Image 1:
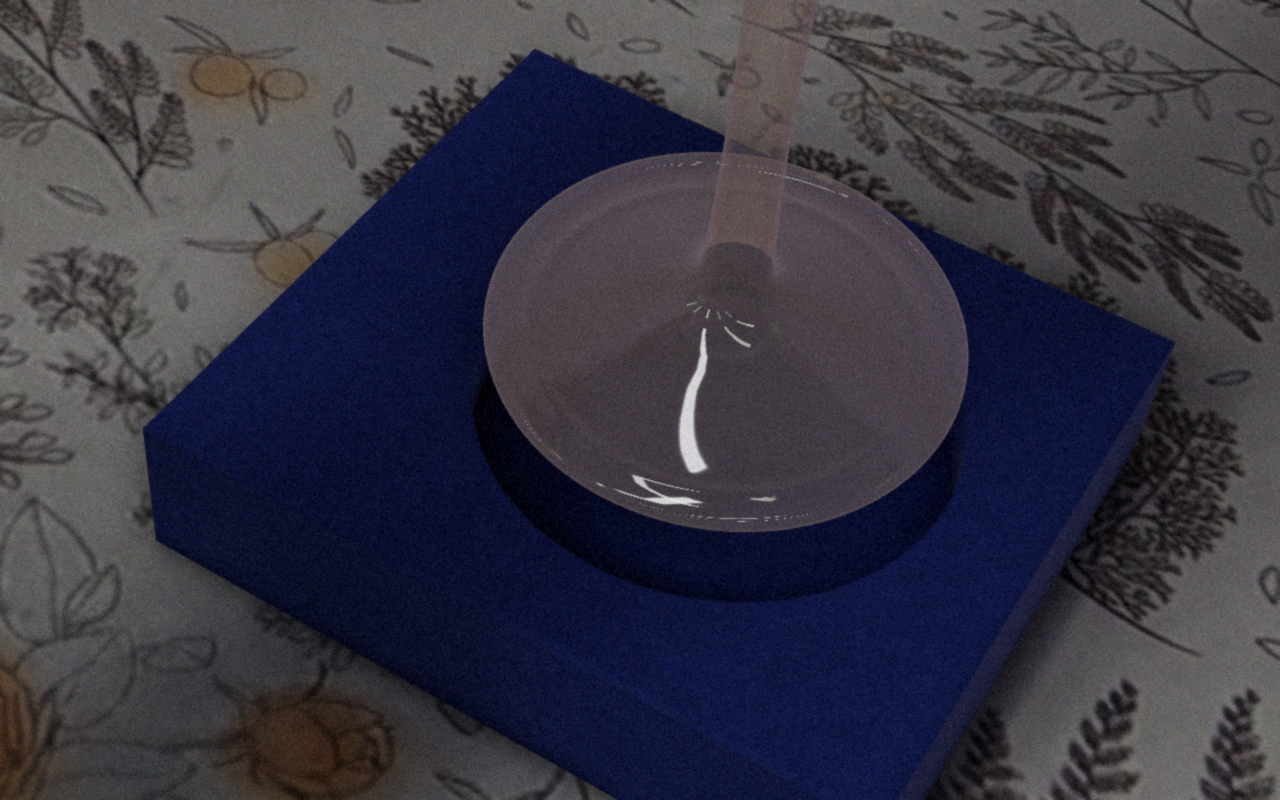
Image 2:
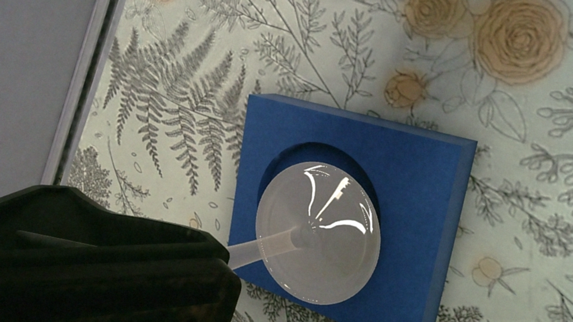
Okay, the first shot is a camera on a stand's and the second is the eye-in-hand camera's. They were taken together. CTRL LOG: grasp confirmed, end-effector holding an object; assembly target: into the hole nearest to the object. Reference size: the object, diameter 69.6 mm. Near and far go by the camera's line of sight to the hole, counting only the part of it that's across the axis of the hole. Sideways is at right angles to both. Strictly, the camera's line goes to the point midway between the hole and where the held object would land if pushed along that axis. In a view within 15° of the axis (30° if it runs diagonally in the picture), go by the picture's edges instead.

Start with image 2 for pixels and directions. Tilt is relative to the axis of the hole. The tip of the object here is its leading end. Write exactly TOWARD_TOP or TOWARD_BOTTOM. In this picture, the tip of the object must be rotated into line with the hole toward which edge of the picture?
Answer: TOWARD_TOP

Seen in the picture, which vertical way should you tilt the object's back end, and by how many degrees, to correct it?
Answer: Down, 3°

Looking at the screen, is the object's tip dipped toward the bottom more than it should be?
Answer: Yes

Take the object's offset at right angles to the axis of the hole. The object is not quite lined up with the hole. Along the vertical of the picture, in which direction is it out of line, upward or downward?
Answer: Downward
